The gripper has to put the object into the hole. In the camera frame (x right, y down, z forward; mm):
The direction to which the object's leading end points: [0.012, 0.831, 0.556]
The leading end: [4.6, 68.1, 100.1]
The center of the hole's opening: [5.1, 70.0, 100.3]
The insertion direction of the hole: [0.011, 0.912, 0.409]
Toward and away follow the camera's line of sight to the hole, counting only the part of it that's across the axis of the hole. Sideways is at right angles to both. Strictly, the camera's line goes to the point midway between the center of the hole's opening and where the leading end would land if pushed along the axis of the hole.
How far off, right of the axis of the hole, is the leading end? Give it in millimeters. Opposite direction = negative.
0
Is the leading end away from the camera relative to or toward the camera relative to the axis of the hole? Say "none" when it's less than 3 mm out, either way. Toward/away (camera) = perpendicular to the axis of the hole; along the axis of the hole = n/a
none
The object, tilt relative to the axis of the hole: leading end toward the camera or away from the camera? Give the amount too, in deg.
9.6° away
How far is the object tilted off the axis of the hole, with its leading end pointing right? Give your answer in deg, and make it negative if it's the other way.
-0.5
